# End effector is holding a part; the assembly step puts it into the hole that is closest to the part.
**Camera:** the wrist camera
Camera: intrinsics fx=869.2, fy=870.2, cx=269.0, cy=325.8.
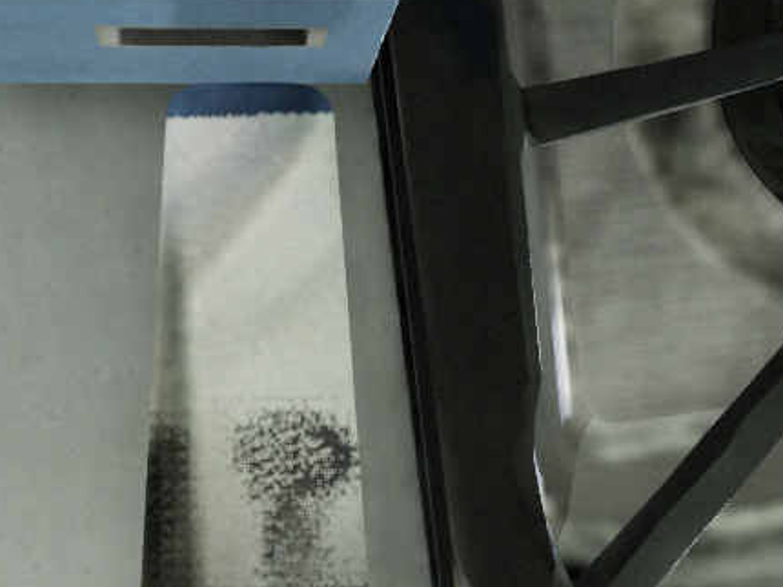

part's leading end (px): (249, 84)
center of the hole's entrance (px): (212, 37)
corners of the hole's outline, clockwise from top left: (114, 28), (309, 29), (305, 46), (118, 45)
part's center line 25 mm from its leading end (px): (251, 198)
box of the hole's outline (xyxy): [114, 28, 309, 46]
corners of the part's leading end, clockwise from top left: (183, 81), (315, 82), (315, 87), (184, 86)
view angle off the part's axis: 49.2 degrees
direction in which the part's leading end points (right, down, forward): [-0.02, -0.90, 0.43]
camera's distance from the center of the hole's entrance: 17.1 cm
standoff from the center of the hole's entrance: 9.6 mm
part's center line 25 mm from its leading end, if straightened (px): (253, 215)
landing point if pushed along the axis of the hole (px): (248, 36)

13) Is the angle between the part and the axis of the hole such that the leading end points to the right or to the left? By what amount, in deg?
0.9 degrees right

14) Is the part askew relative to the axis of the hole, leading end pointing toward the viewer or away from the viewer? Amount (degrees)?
16.1 degrees away

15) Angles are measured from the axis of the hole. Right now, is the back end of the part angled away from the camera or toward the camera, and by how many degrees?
Toward the camera, 16.1 degrees
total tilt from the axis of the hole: 16.2 degrees
